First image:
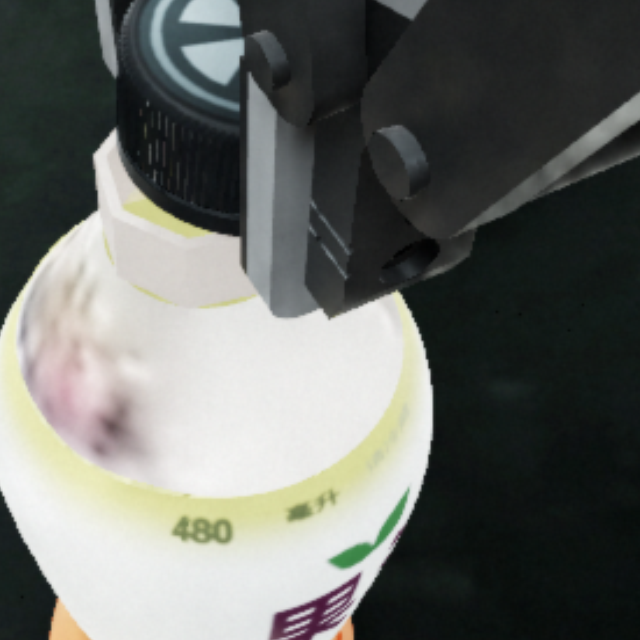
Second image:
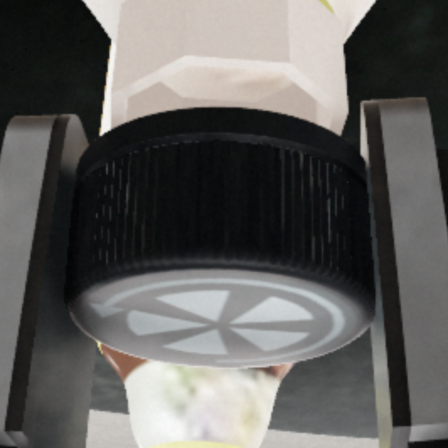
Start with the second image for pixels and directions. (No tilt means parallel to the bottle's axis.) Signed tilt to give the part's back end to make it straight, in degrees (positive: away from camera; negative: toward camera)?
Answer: -4°
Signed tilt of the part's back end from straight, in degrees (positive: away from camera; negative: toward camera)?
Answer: +4°
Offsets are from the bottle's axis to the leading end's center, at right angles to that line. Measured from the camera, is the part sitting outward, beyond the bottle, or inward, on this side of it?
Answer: Outward
